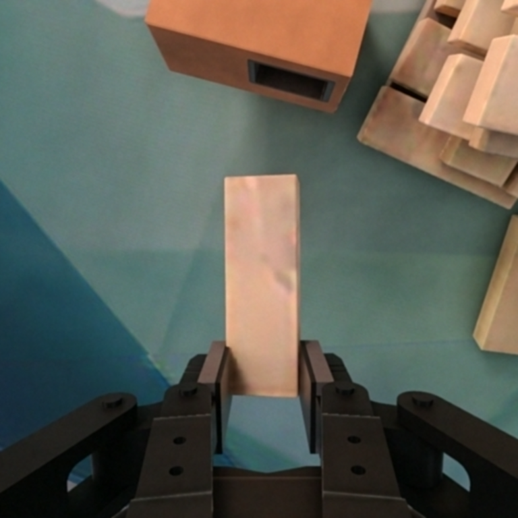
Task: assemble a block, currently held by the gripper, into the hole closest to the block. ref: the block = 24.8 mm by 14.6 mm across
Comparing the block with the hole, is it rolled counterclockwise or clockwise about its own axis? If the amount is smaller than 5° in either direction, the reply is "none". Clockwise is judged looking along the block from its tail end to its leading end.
counterclockwise
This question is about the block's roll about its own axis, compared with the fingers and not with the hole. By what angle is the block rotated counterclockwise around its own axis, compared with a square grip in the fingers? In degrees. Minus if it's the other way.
8
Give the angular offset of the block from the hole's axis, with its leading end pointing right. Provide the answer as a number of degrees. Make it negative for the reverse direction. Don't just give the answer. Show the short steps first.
Leading end at [263, 178]
50 mm back along its center line: [264, 320]
If it were straight, that would be at [226, 315]
The difference has a component of 38.1 px right
At about 2.82 px/mm, that's 38.1 / 2.82 = 13.5 mm
Its tail end leans asin(13.5 / 50) = 16° that way, so its leading end points left
=> -16
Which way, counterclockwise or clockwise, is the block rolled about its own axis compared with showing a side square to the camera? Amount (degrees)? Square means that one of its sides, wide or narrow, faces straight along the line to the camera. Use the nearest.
counterclockwise, 8°
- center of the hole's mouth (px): [289, 82]
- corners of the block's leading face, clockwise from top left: [223, 176], [296, 173], [299, 181], [233, 183]
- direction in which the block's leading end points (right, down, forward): [-0.01, -1.00, -0.02]
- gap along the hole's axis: 35.7 mm
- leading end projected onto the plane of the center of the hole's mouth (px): [289, 81]
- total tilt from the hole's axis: 16°
